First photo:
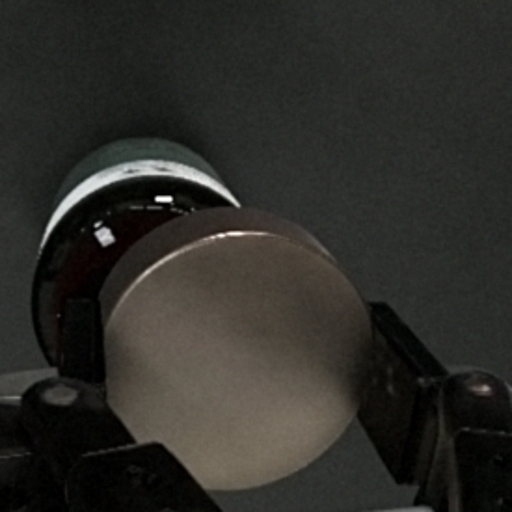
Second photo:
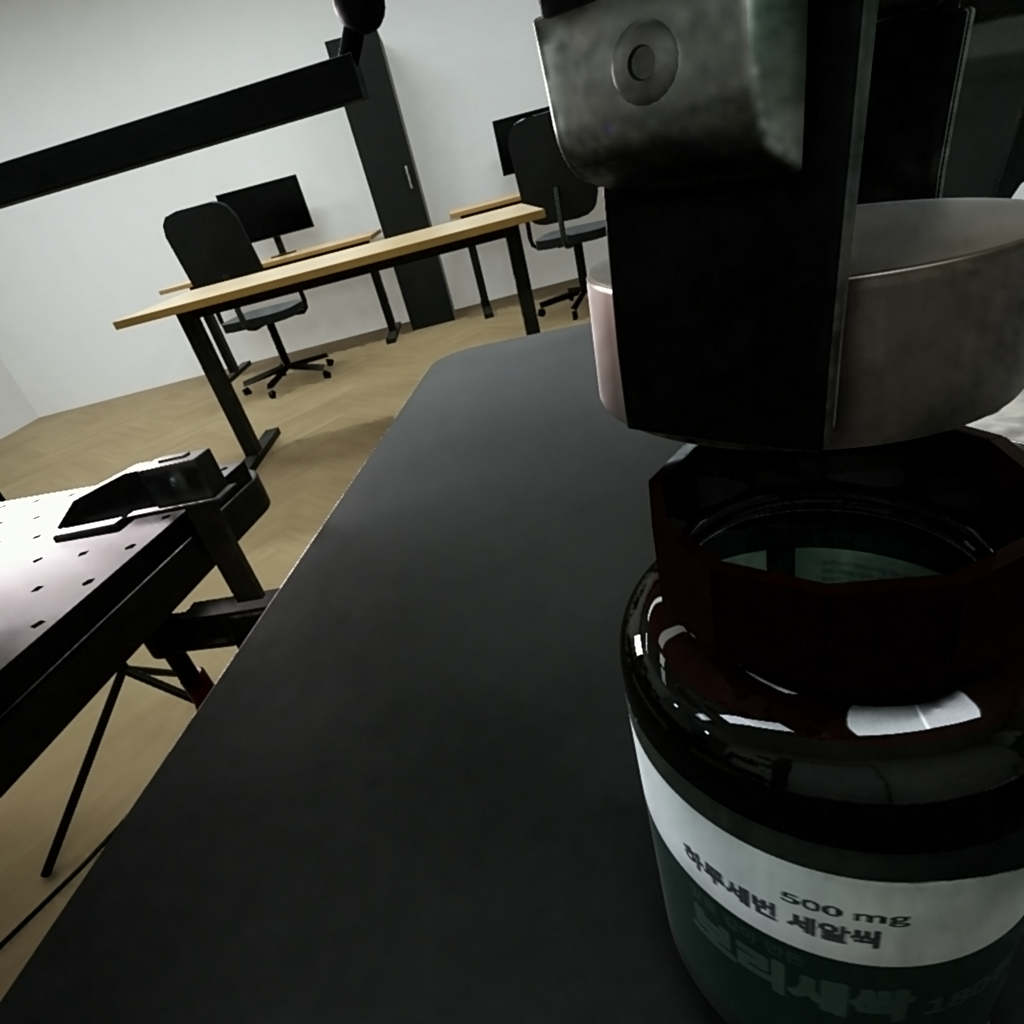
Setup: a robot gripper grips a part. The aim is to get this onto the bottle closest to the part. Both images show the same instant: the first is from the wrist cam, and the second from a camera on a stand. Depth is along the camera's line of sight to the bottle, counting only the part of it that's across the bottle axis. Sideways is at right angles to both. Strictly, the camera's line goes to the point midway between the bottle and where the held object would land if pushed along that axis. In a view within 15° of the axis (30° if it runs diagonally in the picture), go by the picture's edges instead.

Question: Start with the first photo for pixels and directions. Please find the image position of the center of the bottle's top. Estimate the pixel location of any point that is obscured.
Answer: (163, 349)
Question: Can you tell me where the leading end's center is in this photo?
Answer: (222, 333)
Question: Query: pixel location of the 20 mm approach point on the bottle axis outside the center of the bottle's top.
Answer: (169, 388)
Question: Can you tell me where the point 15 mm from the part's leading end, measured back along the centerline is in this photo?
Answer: (235, 365)
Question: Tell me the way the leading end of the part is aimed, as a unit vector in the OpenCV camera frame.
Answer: [0.00, -0.23, 0.97]
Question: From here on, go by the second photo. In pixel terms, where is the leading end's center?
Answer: (786, 371)
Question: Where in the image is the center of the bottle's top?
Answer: (827, 480)
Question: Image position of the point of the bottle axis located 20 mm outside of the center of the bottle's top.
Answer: (832, 333)
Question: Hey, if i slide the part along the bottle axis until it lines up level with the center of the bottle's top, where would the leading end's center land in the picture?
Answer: (787, 439)
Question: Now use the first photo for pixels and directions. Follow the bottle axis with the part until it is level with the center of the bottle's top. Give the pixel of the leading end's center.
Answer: (215, 314)
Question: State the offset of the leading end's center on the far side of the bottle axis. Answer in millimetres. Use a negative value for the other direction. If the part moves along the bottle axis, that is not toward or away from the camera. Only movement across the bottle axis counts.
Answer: -5
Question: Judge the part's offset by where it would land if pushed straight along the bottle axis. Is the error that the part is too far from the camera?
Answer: No
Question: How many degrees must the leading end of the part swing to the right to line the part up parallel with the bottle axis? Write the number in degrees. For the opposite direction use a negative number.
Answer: 1
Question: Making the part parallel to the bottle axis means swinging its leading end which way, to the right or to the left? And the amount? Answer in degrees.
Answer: Right, 1 degree
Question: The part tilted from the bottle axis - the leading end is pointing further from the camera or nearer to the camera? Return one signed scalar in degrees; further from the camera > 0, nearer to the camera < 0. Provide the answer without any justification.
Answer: -3
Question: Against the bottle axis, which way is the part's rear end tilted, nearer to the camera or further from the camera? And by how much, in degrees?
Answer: Further, 3 degrees
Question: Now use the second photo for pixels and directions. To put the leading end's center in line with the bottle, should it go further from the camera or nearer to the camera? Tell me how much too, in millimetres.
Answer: Nearer, 13 mm
